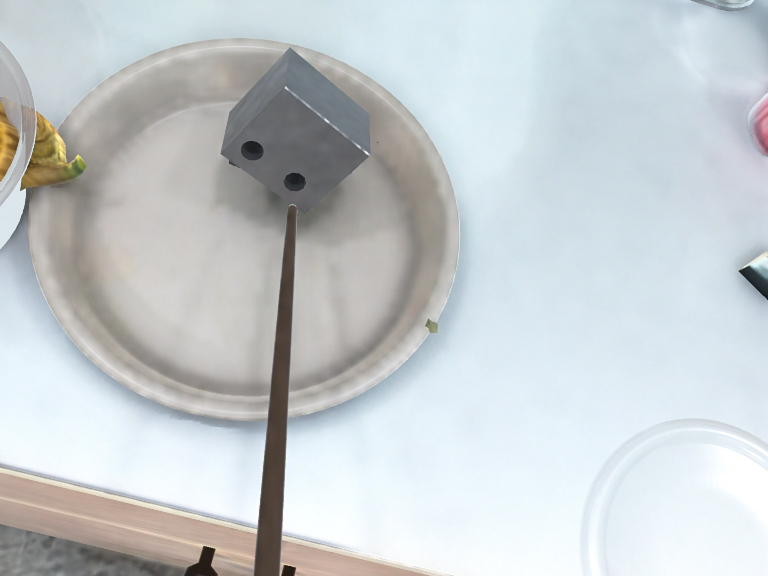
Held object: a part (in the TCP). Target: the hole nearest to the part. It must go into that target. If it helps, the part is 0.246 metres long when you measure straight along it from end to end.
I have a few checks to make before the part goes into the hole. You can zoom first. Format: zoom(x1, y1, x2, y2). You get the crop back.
zoom(250, 150, 360, 260)
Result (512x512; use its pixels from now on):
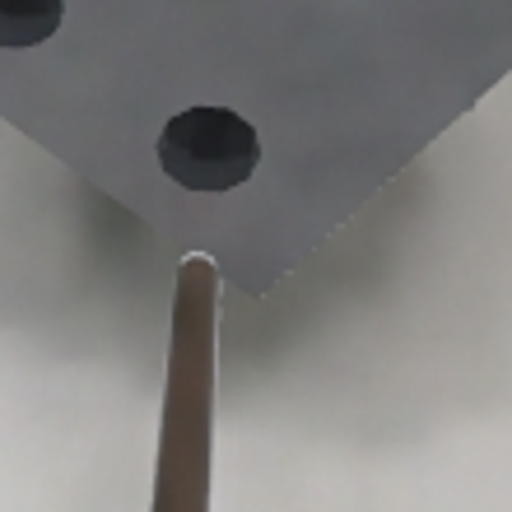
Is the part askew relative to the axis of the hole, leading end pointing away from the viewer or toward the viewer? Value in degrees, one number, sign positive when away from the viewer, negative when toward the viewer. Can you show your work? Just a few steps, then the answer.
If it were straight, the part would be seen about 36° from end-on
It's seen about 39° from end-on
Its rear end leans 39 - 36 = 3° away from the viewer, so its leading end points toward the viewer
Answer: -3
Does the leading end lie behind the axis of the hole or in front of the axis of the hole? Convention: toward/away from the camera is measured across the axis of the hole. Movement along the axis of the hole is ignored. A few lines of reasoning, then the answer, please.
Leading end at (198, 265), hole at (208, 149)
Gap along the axis ≈ 20.7 mm
Pushed straight in, it lands at (209, 133)
Its miss has a component of 16.7 px toward the viewer
Scale that way ≈ 9.0 px/mm
Offset = 16.7 / 9.0 = 1.9 mm
Answer: In front
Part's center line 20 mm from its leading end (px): (187, 416)
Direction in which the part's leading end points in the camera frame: [-0.04, -0.71, 0.71]
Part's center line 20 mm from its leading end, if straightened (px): (186, 406)
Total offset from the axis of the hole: 1.9 mm
